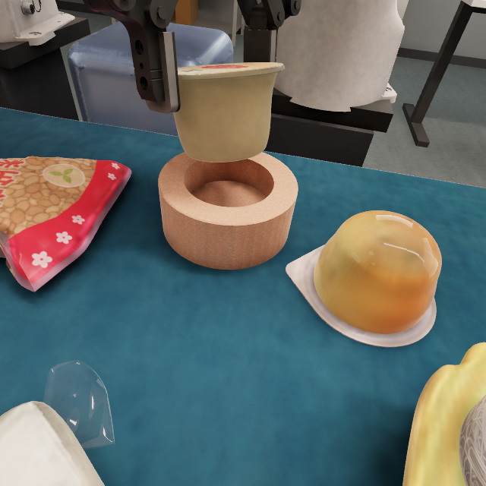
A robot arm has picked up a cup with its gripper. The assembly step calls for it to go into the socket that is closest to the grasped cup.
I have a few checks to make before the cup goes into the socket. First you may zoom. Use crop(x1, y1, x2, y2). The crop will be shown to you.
crop(130, 10, 370, 250)
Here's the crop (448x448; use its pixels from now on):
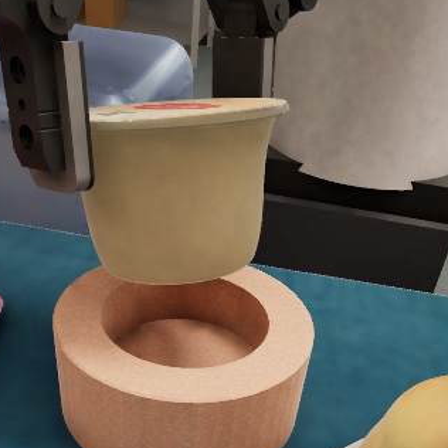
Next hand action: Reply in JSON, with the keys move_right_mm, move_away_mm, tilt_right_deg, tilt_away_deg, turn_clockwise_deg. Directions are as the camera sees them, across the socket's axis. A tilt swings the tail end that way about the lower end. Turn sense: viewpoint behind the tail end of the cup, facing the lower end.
{"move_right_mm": 3.4, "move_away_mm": -4.9, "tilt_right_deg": 7, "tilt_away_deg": -14, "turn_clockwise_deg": 0}
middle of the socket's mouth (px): (185, 315)
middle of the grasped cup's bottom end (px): (179, 262)
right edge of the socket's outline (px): (269, 320)
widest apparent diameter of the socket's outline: 170 px
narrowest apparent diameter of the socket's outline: 95 px
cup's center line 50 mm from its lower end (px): (166, 107)
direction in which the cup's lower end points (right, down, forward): [0.05, 0.86, 0.51]
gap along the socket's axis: 19.0 mm
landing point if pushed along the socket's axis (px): (176, 307)
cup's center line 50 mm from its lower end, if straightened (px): (186, 115)
